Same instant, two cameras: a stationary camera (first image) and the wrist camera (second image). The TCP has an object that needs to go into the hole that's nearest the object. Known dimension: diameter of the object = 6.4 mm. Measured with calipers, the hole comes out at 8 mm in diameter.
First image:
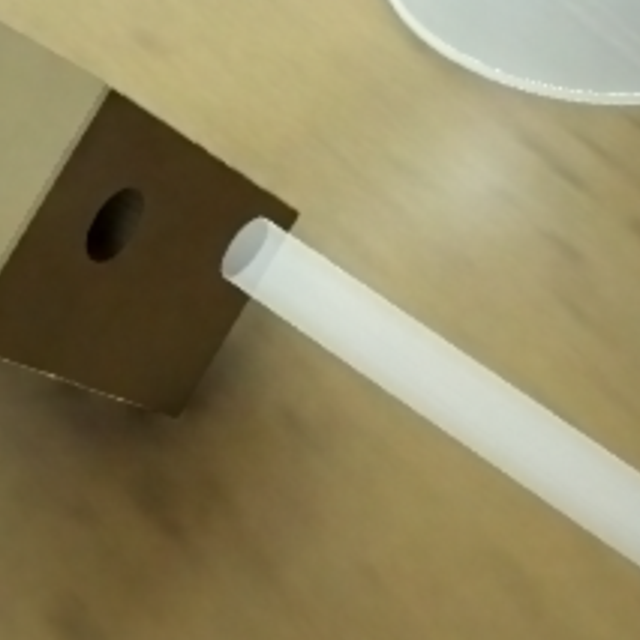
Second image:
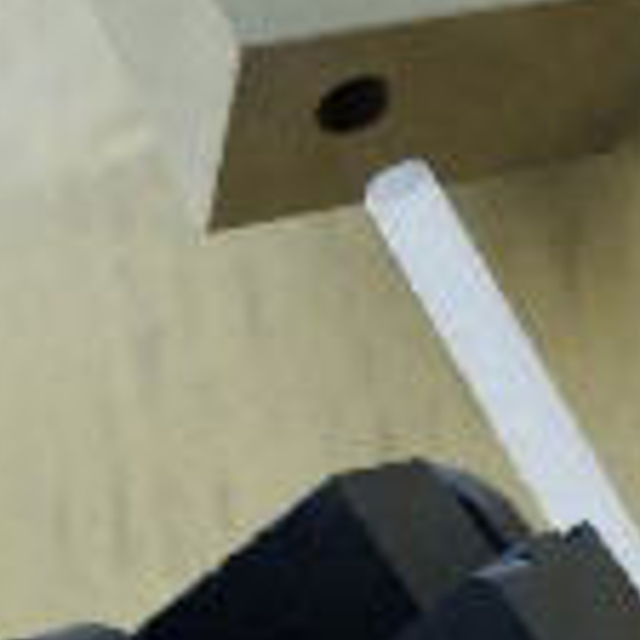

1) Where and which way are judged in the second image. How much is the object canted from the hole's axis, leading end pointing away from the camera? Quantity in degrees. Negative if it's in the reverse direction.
-4
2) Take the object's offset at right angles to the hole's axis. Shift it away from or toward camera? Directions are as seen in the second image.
Away
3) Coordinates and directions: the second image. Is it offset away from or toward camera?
Toward
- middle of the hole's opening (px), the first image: (115, 225)
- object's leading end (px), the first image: (245, 247)
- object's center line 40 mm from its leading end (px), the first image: (619, 505)
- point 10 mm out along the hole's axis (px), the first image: (195, 274)
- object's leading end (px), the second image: (397, 184)
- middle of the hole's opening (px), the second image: (354, 105)
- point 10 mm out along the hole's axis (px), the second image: (395, 179)
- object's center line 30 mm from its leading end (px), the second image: (546, 443)
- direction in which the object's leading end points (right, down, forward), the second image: [-0.49, -0.77, 0.40]
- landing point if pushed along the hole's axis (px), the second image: (337, 77)
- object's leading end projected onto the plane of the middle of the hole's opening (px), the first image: (127, 177)
